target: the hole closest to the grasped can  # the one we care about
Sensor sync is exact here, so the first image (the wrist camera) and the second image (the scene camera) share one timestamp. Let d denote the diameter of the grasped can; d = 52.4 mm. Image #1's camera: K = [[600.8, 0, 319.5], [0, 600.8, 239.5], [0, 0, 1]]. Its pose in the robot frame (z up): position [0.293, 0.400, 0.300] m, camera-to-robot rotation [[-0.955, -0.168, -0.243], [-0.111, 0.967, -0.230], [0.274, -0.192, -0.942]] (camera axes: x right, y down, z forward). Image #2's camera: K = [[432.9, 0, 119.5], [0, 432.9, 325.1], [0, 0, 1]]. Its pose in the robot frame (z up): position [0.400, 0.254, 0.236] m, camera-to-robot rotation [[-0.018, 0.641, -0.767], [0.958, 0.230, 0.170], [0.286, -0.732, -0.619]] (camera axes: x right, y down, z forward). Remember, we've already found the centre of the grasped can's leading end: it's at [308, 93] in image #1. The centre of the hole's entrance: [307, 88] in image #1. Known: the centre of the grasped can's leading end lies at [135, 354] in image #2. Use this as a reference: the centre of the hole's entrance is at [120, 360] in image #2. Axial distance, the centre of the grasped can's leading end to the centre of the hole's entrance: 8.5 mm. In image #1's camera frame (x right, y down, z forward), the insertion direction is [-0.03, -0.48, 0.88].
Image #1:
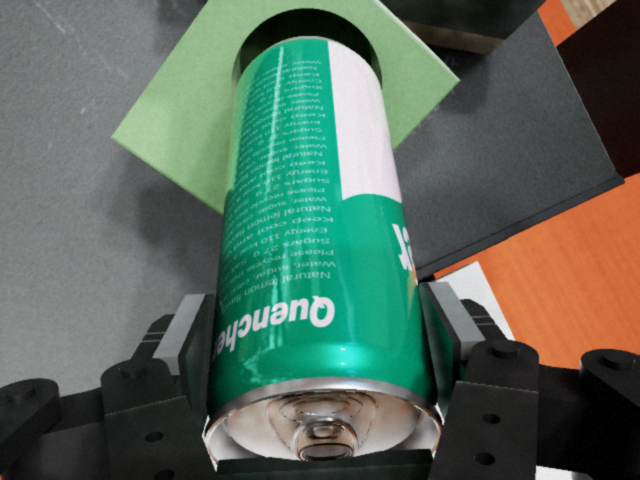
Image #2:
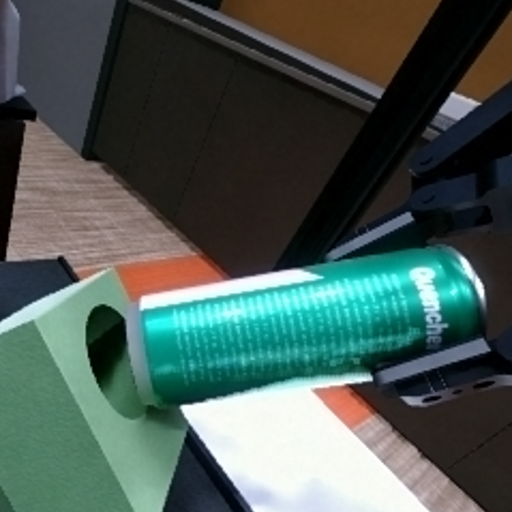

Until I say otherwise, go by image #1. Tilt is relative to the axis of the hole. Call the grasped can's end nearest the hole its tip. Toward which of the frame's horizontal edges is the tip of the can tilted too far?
Toward the top edge

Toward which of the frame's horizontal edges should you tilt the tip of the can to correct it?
Toward the bottom edge

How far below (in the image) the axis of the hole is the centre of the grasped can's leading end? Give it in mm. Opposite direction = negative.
-0.3

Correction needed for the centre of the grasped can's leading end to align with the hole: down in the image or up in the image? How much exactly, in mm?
down, 0.3 mm
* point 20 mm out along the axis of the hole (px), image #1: [307, 103]
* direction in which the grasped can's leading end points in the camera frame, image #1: [-0.04, -0.74, 0.67]
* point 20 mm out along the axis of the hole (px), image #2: [157, 347]
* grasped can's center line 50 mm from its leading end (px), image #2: [245, 337]
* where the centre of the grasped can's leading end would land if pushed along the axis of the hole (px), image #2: [120, 359]
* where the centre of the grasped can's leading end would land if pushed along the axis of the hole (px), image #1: [307, 87]

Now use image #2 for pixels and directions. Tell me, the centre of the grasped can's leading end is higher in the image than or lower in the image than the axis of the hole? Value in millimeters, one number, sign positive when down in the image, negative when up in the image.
-0.4

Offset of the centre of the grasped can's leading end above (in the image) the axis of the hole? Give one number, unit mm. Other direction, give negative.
0.4
